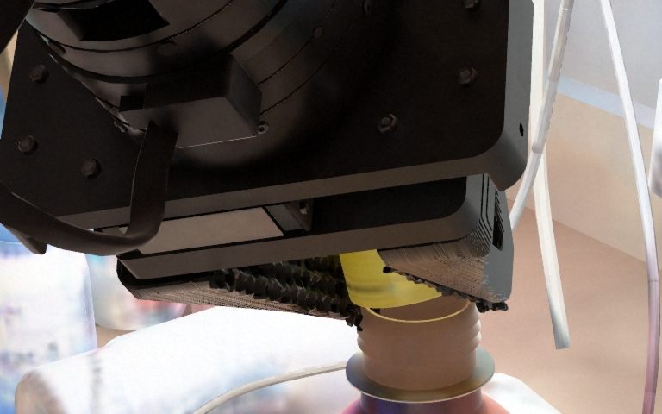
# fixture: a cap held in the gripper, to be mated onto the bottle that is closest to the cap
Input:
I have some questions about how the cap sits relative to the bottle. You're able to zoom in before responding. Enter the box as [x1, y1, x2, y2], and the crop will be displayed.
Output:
[330, 140, 540, 350]
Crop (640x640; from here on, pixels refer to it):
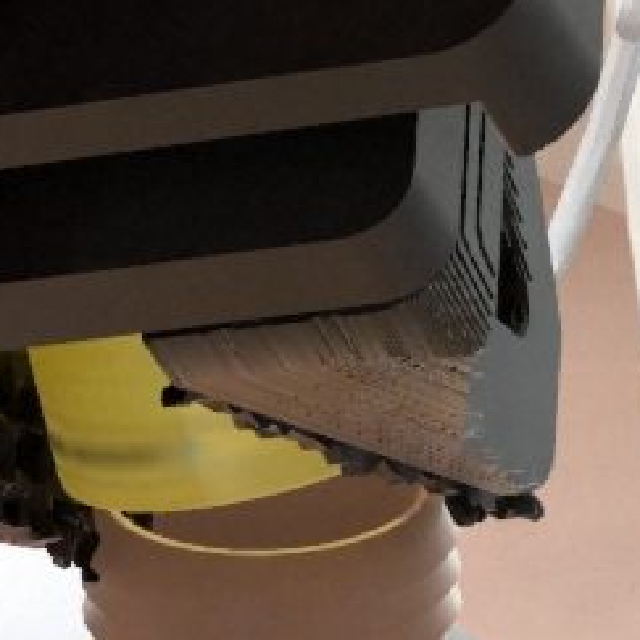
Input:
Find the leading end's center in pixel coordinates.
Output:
(271, 430)
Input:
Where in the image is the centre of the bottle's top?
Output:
(267, 487)
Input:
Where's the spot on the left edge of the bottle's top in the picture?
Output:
(89, 493)
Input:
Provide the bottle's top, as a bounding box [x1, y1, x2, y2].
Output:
[94, 419, 440, 558]
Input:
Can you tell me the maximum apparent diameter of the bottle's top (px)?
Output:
346
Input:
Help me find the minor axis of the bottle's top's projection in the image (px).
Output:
138
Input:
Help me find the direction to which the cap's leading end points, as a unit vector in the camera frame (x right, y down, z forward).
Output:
[0.26, 0.93, 0.25]
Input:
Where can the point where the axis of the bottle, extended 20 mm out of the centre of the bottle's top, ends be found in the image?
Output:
(257, 226)
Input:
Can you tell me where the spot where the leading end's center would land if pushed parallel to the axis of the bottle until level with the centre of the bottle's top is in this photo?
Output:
(274, 506)
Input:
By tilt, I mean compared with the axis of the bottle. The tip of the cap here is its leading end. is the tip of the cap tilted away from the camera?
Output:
no
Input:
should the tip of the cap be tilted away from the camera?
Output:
yes
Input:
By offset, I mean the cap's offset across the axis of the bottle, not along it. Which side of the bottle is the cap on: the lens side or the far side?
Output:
the lens side
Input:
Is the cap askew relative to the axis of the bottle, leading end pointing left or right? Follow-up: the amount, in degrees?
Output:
12° right
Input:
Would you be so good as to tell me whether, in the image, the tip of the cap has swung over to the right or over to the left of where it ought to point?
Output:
It has swung 12° over to the right.
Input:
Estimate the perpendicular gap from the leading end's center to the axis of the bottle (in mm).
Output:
3.5
